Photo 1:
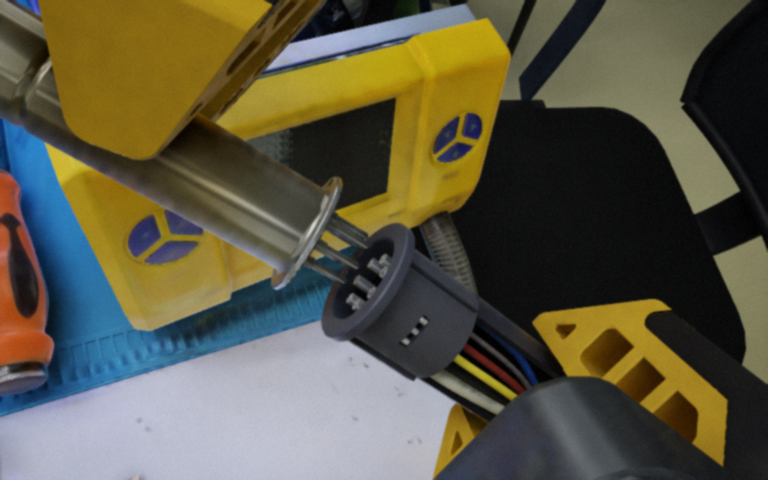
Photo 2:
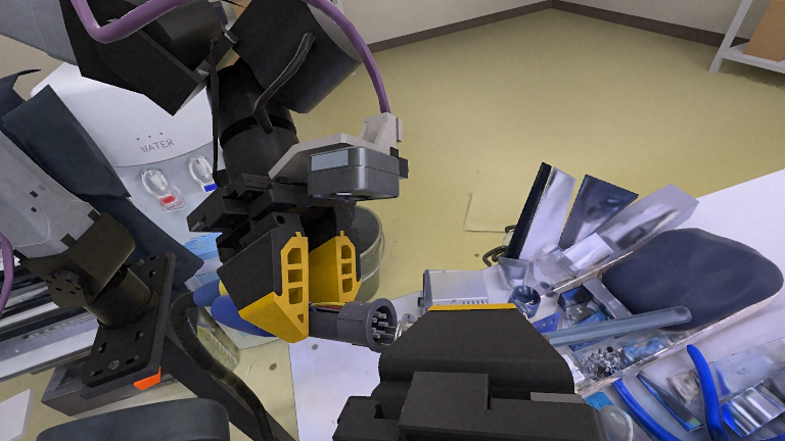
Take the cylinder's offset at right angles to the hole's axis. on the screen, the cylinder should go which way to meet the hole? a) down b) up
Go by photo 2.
b

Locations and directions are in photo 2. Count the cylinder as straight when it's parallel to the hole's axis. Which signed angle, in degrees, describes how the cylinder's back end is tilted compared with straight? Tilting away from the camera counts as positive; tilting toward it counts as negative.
+5.6°
